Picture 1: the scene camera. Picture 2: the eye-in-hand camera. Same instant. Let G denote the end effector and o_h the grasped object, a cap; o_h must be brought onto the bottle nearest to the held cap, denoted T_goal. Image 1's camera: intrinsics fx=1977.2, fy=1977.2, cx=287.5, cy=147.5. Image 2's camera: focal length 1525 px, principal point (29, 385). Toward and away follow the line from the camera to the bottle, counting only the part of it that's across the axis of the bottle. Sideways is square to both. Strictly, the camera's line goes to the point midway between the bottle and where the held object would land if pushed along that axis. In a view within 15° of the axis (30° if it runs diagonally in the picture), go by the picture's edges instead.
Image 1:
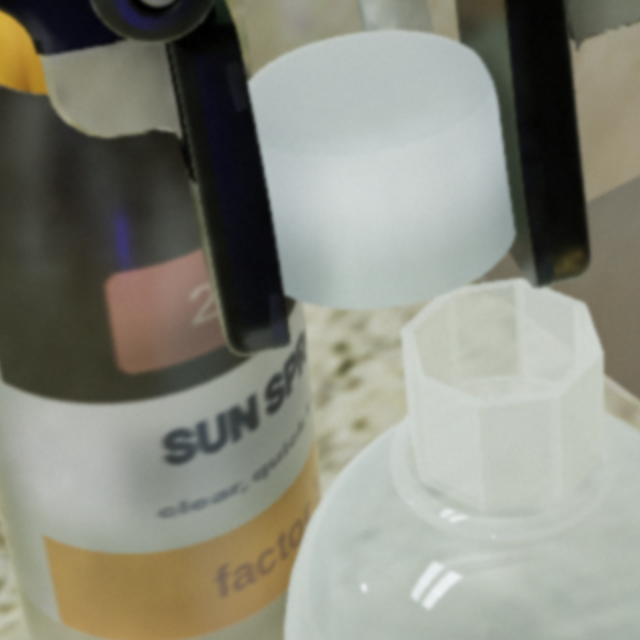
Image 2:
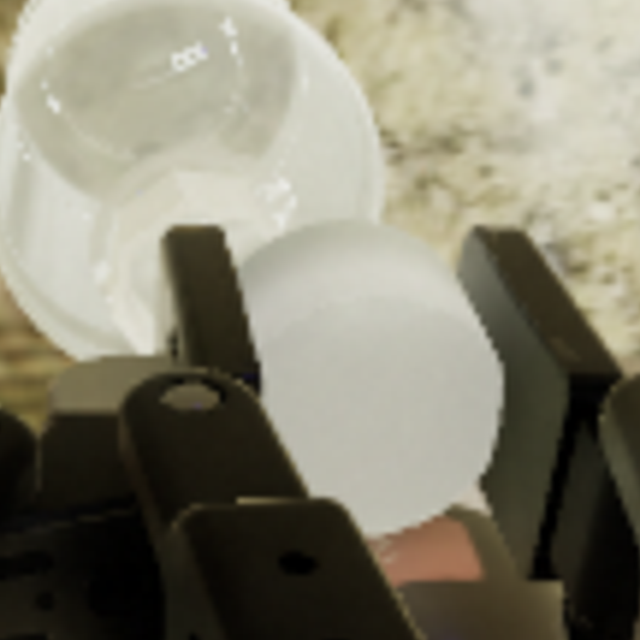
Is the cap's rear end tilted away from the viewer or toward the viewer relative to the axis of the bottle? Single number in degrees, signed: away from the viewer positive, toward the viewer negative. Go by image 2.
7
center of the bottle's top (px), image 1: (499, 340)
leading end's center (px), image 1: (384, 238)
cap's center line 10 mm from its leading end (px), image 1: (372, 158)
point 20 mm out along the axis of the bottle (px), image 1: (492, 200)
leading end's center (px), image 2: (334, 340)
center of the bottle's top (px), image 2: (206, 293)
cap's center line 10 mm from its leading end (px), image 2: (351, 384)
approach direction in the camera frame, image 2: [0.03, -0.37, 0.93]
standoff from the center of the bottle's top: 18.9 mm
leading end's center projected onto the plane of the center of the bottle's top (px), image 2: (310, 287)
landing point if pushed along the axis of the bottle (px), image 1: (396, 369)
